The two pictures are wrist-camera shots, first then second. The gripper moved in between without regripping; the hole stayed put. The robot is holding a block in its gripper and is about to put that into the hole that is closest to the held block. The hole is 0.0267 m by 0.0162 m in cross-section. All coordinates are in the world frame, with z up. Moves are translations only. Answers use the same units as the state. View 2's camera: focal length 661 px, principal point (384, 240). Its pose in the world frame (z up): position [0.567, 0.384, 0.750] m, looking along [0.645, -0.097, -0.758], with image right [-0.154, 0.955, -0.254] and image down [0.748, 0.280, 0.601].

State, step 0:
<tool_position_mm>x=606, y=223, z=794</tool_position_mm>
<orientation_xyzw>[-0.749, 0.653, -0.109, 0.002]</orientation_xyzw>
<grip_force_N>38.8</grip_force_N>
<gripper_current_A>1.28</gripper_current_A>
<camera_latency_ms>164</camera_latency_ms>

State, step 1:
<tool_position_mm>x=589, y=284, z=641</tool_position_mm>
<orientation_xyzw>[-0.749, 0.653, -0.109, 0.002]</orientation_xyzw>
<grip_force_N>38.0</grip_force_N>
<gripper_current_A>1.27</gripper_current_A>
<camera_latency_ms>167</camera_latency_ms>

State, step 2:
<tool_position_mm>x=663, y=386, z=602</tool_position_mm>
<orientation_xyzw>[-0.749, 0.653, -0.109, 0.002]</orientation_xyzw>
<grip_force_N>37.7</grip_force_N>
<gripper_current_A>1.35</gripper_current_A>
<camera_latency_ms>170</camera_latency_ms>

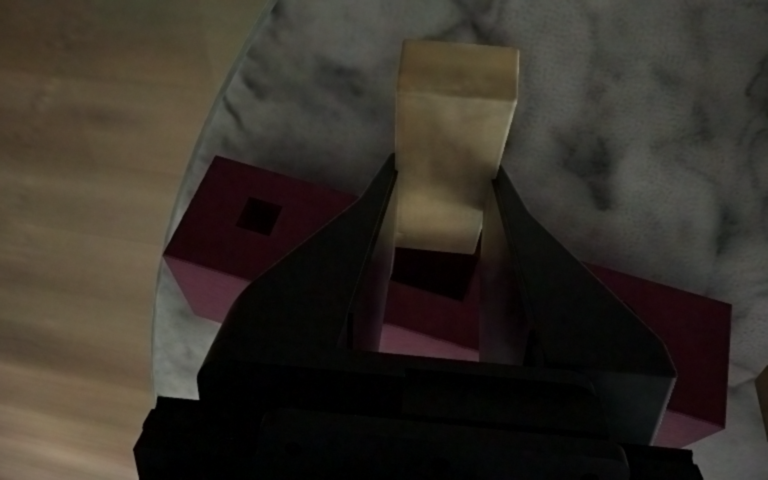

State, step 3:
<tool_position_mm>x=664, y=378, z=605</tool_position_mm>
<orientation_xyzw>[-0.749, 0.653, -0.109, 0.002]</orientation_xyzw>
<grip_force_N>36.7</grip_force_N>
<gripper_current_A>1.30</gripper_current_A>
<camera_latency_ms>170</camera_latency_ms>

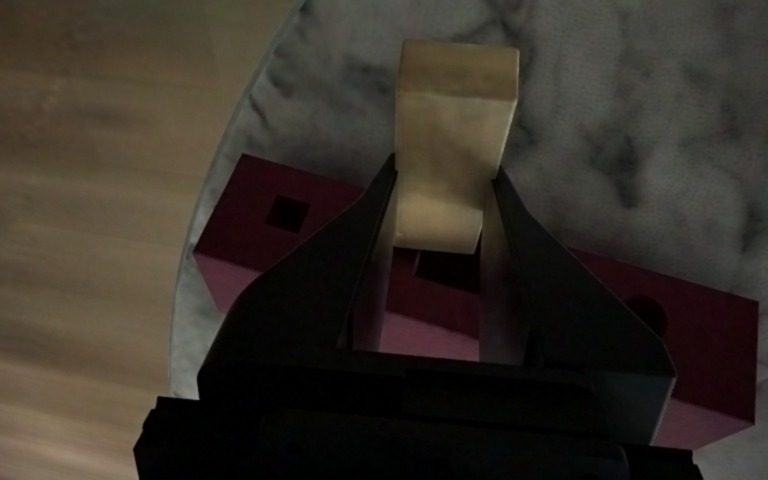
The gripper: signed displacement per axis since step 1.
x=75, y=94, z=-36

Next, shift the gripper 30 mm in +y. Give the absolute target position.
x=664, y=408, z=605

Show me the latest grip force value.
36.7 N
